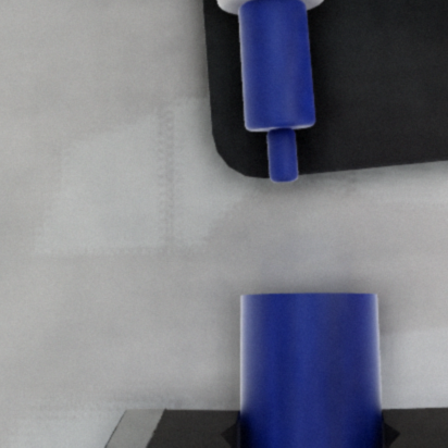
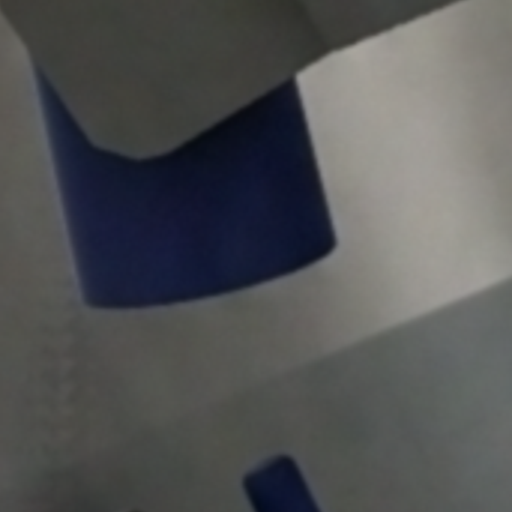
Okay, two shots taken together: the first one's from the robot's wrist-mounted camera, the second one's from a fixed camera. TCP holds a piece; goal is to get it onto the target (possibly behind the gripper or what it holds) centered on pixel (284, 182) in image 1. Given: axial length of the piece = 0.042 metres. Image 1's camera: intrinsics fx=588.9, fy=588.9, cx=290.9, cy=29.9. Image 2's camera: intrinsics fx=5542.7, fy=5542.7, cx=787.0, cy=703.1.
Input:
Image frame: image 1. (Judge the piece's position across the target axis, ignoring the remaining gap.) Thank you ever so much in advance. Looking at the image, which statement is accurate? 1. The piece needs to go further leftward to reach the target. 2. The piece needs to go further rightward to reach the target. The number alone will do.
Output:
1
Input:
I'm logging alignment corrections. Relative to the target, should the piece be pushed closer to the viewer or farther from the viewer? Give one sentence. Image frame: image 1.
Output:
It should be pushed farther from the viewer.
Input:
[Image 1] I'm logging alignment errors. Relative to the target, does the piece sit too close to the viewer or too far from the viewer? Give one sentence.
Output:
It sits too close to the viewer.
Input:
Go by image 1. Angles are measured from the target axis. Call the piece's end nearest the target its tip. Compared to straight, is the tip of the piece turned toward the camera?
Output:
No
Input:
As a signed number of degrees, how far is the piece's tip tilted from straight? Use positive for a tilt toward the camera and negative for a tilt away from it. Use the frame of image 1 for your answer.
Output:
-14°
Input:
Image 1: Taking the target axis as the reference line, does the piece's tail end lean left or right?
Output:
left
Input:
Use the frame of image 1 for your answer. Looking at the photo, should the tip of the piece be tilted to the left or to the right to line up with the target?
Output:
To the left.
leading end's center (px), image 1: [309, 295]
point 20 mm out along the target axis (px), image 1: [296, 324]
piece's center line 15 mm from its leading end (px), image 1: [311, 422]
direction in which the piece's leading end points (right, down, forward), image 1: [-0.01, -0.90, 0.43]
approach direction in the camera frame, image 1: [-0.09, -0.97, 0.21]
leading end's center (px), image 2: [208, 270]
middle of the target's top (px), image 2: [263, 463]
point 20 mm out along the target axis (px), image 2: [137, 226]
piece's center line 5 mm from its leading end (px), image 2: [193, 203]
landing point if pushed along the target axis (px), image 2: [305, 453]
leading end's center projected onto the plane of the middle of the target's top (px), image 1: [298, 181]
